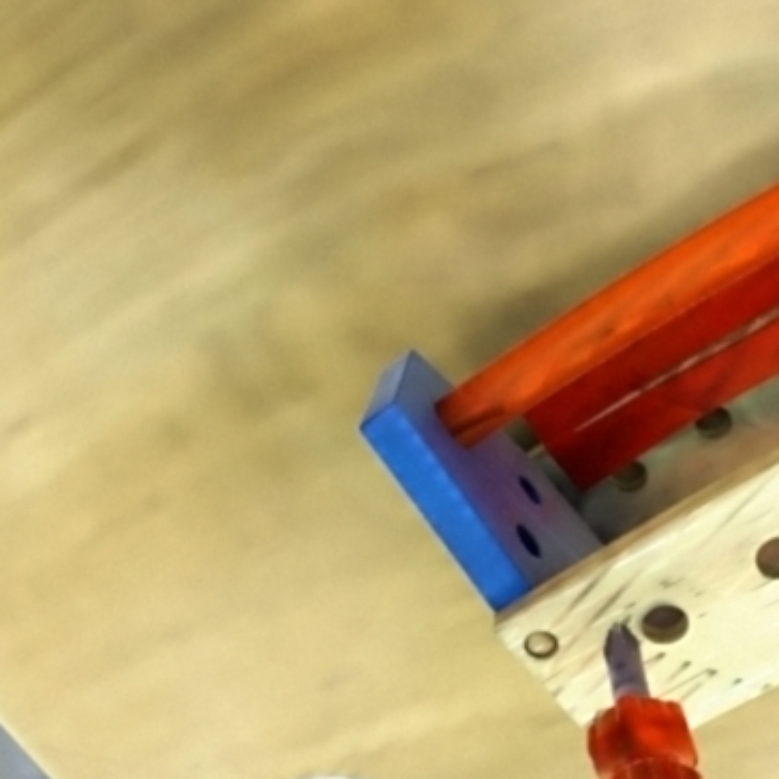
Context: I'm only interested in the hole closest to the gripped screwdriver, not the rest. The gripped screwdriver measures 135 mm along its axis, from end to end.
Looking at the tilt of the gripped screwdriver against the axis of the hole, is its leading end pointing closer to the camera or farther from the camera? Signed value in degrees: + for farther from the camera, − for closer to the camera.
6.9
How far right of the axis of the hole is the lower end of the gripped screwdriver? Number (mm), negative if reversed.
-14.0
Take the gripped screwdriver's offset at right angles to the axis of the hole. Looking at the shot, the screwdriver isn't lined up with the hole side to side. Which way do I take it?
Right
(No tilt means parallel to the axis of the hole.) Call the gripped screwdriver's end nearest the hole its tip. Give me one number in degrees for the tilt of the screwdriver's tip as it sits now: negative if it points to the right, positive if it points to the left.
+2.3°
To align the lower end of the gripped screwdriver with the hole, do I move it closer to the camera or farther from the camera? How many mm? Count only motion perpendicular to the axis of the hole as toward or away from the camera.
13.7 mm farther
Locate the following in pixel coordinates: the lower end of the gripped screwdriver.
(617, 628)
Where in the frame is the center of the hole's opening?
(665, 625)
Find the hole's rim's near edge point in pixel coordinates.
(662, 605)
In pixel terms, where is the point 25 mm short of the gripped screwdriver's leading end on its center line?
(626, 672)
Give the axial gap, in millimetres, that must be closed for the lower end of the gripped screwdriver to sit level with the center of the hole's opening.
17.3 mm
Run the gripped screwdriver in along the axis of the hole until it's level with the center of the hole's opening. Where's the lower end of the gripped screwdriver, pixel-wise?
(613, 595)
